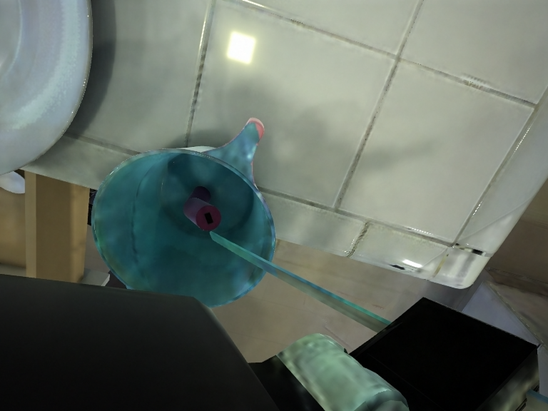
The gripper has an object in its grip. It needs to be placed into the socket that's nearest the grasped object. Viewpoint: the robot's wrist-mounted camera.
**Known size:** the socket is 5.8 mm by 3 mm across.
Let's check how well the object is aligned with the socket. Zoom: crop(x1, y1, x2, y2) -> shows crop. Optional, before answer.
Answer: crop(160, 180, 260, 280)
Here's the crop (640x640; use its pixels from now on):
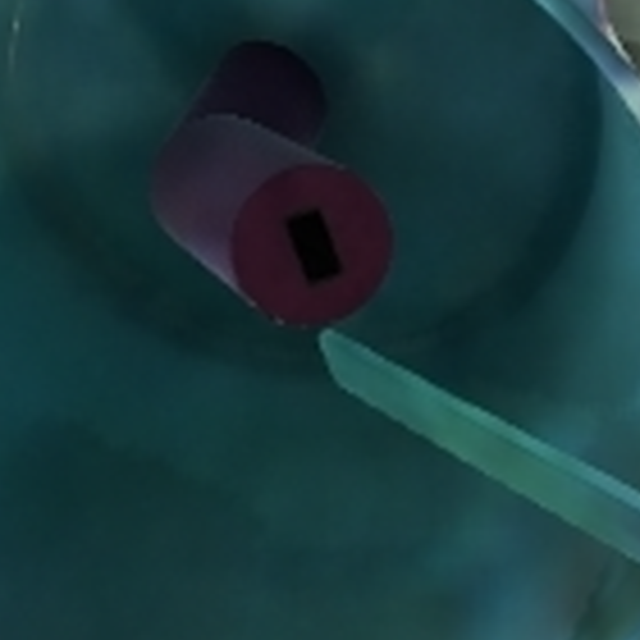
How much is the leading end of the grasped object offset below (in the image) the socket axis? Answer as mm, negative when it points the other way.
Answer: 7.6
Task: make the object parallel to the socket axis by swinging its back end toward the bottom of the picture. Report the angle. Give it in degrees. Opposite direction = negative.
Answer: 1
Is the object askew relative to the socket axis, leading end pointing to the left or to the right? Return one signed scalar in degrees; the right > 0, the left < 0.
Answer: -6
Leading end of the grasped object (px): [332, 355]
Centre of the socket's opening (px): [314, 246]
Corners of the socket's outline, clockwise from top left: [285, 221], [318, 208], [342, 270], [309, 284]
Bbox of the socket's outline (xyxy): [285, 208, 342, 284]
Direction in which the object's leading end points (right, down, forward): [-0.53, -0.11, 0.84]
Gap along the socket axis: 7.8 mm
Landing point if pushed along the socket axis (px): [307, 335]
